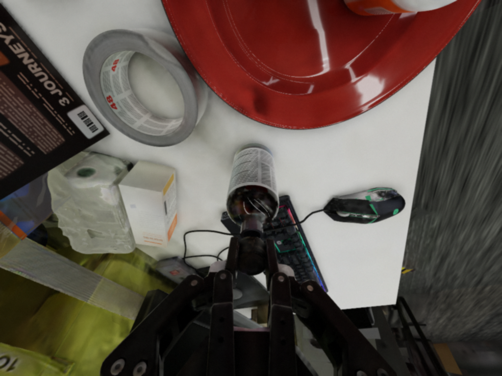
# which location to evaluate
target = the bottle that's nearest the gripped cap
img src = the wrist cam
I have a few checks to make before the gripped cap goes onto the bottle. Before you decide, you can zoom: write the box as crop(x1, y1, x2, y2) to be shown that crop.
crop(210, 200, 310, 300)
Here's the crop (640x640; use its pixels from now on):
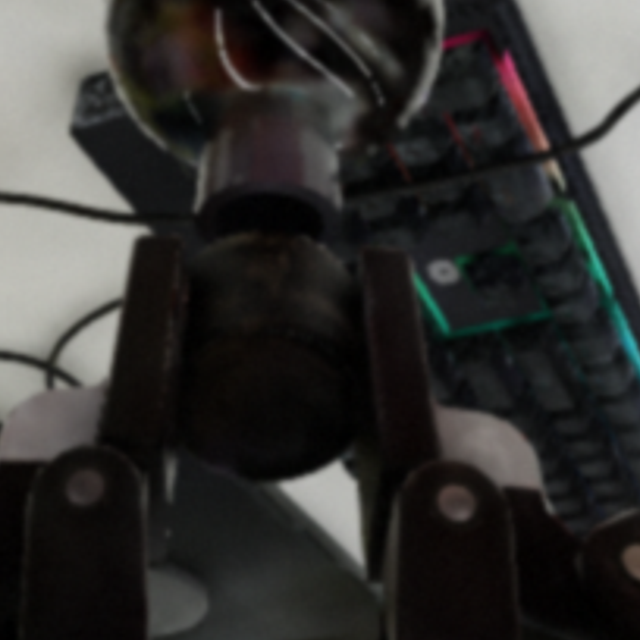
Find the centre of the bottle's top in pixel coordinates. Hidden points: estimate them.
(268, 224)
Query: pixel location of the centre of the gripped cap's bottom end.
(265, 307)
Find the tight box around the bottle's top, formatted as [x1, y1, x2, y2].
[194, 180, 342, 265]
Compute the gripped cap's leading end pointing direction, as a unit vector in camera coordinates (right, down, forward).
[0.01, -0.35, 0.94]
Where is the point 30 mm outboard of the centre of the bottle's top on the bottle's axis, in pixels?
(263, 420)
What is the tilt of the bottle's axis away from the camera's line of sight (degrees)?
56
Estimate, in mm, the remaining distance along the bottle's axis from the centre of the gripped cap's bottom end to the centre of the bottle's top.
11.6 mm
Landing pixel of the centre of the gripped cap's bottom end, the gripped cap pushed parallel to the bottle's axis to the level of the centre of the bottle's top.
(267, 238)
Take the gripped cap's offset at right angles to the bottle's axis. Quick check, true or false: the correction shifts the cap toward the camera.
True
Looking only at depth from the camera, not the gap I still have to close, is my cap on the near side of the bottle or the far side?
It's on the far side.
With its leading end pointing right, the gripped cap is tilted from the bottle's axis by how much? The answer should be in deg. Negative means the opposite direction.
-1
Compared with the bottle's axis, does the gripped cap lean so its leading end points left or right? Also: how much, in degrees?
1° left
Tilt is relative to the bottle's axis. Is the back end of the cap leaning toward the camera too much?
Yes
